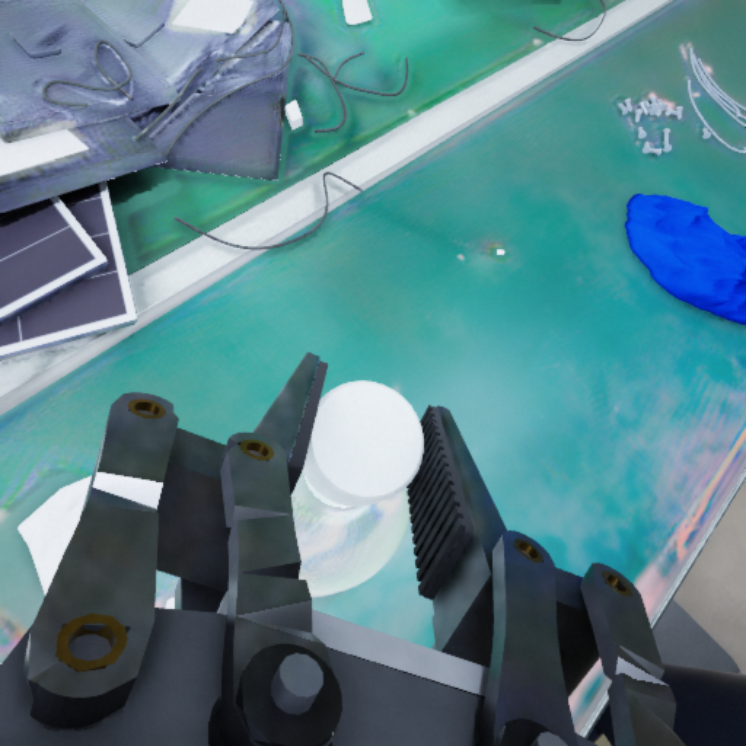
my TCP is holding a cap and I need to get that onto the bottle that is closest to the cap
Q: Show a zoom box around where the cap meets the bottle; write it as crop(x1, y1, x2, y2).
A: crop(240, 340, 440, 540)
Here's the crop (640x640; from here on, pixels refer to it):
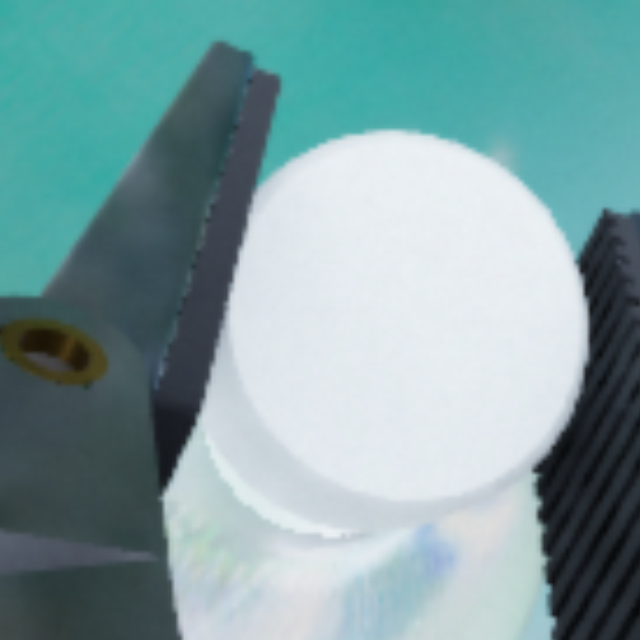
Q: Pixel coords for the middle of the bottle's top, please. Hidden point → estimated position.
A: (329, 408)
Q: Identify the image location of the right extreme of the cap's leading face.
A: (539, 355)
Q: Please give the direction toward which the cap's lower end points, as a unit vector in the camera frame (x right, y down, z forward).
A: [-0.26, 0.29, 0.92]
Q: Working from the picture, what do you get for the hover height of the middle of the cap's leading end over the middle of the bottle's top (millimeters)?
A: 37.7 mm
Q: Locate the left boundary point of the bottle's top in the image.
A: (202, 403)
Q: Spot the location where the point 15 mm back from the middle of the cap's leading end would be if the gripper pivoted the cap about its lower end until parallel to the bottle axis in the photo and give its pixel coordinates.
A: (386, 297)
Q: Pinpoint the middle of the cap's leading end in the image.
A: (365, 344)
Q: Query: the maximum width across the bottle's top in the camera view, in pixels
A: 252 px
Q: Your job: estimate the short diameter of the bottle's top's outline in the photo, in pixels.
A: 243 px
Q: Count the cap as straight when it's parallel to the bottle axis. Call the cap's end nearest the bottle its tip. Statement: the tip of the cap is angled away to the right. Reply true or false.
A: false
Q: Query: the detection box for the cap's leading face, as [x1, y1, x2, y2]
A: [183, 169, 538, 531]
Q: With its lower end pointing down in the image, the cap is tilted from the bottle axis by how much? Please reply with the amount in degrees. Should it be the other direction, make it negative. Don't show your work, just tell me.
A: -7
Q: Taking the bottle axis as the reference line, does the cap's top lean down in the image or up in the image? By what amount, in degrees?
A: down, 7°
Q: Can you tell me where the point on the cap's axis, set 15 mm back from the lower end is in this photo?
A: (404, 318)
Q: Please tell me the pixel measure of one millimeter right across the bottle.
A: 8.4
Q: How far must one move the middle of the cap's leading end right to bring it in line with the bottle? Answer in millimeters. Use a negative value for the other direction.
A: 0.4
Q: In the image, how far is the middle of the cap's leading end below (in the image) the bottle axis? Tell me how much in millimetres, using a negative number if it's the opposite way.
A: 3.1
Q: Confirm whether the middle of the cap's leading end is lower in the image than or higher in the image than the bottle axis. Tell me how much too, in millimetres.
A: lower, 3.1 mm
